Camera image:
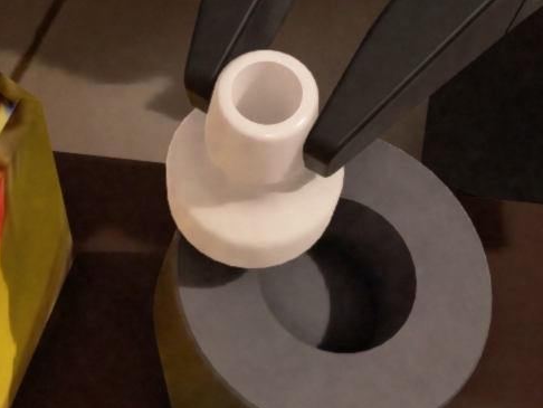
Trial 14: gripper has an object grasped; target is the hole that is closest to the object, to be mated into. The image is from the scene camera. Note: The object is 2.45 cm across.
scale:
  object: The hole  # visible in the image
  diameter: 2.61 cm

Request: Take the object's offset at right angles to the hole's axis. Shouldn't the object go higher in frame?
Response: No
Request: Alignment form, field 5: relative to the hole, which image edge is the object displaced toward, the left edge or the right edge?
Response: Left edge
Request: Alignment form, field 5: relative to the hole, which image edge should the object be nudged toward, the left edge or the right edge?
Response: Right edge
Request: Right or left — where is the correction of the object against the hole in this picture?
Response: Right
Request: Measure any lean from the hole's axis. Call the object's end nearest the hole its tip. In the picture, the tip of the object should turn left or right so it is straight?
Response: left
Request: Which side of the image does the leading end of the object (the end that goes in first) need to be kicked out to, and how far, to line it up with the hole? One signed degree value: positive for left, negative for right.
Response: 9.6°
